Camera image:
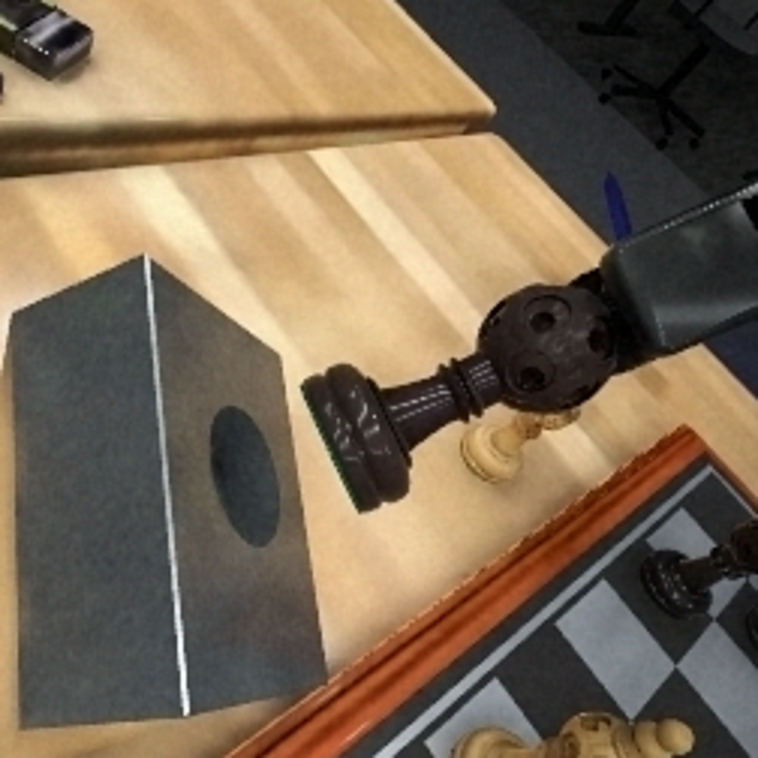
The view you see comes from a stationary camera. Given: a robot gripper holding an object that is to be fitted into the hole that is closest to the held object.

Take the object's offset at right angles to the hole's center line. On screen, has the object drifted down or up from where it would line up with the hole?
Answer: Up

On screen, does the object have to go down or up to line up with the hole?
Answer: Down

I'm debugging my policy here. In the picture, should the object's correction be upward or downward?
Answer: Downward

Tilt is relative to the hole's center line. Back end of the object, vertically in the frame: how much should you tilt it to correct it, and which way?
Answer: 10°, down

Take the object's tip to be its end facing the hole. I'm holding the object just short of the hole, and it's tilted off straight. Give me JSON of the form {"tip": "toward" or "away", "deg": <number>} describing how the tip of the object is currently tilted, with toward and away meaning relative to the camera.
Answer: {"tip": "toward", "deg": 16}

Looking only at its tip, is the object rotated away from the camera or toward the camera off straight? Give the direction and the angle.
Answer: Toward the camera, 16°

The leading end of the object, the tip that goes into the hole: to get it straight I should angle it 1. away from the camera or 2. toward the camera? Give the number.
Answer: 1
